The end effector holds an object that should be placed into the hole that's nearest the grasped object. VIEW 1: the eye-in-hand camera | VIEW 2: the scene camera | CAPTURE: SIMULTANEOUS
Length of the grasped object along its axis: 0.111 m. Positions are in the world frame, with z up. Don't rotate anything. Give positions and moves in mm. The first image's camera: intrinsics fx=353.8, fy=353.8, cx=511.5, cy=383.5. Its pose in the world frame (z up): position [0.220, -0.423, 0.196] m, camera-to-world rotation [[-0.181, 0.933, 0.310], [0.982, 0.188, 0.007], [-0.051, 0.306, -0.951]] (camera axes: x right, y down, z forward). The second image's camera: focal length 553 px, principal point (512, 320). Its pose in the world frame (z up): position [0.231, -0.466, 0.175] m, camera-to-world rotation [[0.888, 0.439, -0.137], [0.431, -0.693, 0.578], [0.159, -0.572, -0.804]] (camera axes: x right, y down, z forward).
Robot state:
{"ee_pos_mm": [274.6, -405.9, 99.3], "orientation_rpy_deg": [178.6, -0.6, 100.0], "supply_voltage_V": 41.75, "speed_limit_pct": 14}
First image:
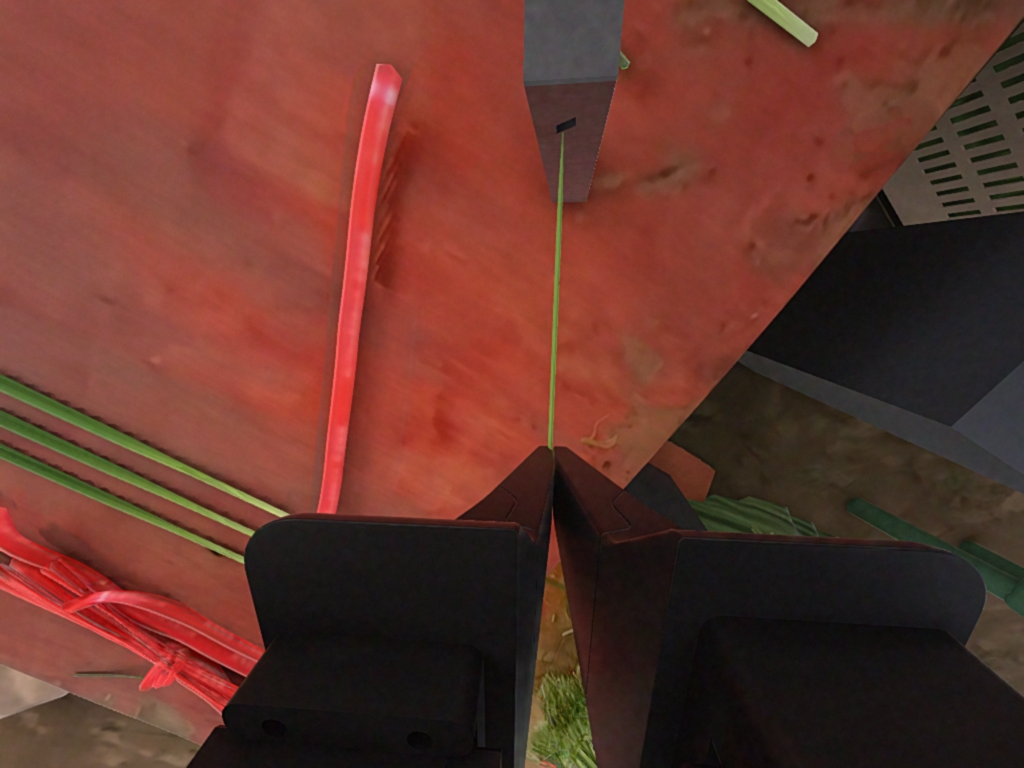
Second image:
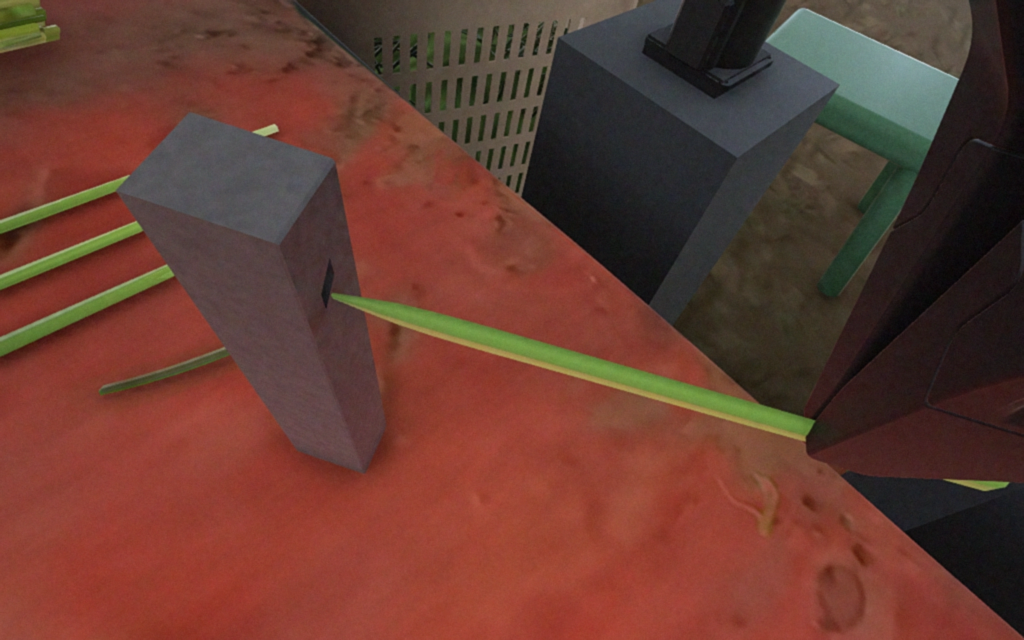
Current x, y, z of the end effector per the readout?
[274.6, -405.9, 99.3]

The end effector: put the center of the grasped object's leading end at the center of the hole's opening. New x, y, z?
[274.1, -405.6, 101.7]
